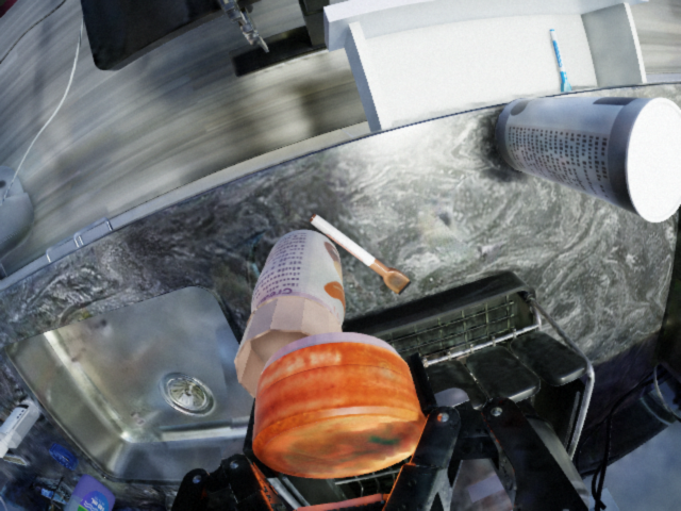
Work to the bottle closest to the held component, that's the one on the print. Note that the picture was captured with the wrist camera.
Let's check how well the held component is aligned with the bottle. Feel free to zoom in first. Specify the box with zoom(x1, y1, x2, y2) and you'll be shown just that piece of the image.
zoom(170, 180, 490, 500)
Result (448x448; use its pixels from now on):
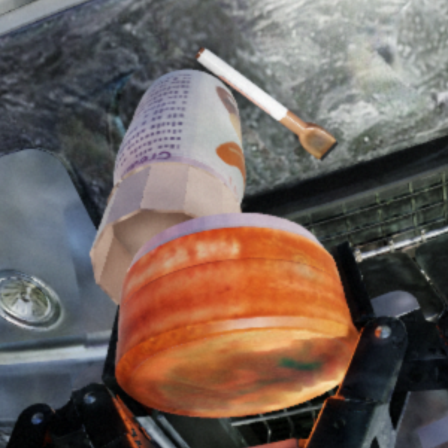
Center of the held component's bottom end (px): (228,277)
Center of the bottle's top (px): (166,271)
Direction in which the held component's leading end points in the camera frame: [-0.12, -0.58, 0.81]
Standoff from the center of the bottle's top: 29.5 mm
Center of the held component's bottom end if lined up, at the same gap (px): (159,322)
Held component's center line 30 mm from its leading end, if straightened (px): (229,345)
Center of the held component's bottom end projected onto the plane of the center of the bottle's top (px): (227,226)

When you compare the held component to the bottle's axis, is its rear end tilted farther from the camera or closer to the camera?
Farther

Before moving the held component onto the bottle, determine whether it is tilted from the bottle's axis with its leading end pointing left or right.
Left

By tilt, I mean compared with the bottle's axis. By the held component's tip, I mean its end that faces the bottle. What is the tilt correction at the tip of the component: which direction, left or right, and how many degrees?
Right, 7°

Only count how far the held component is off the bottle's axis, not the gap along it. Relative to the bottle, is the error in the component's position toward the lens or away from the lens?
Toward the lens
